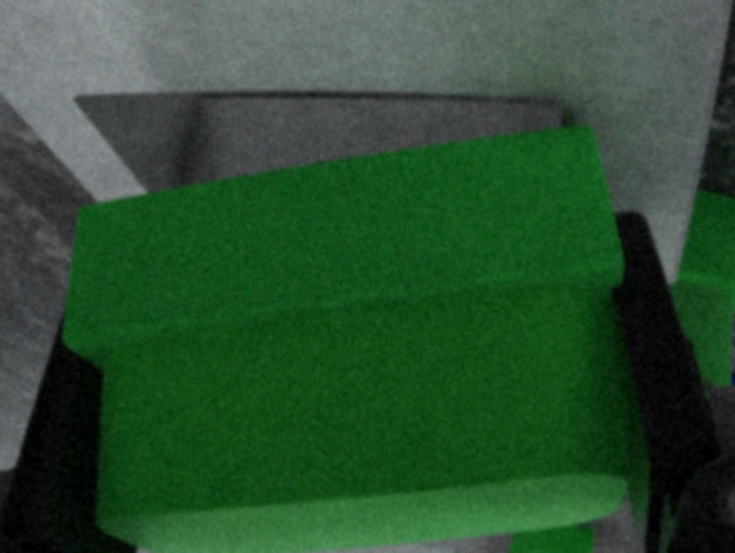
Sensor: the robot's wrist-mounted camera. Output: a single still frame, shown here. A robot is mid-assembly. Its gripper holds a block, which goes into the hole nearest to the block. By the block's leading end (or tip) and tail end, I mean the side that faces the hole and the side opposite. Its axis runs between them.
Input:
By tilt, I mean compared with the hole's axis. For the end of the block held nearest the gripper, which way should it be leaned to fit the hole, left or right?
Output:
left
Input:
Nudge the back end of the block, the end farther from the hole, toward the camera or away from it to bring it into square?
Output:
Away from it
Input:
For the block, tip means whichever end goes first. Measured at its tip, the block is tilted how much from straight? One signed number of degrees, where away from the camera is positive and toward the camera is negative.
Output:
+6°
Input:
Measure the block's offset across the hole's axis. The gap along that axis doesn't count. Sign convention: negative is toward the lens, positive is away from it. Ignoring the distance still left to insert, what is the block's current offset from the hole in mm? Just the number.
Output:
-2.5
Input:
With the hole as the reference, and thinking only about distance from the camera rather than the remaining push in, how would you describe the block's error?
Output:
Closer to the camera than the target
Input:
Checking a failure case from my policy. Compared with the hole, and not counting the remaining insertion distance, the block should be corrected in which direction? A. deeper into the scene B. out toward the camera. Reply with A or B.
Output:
A
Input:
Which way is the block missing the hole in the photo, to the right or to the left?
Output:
It's missing it to the right.
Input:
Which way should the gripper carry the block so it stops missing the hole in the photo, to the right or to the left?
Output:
It should carry it to the left.
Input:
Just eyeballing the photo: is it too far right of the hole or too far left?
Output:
It's too far right.
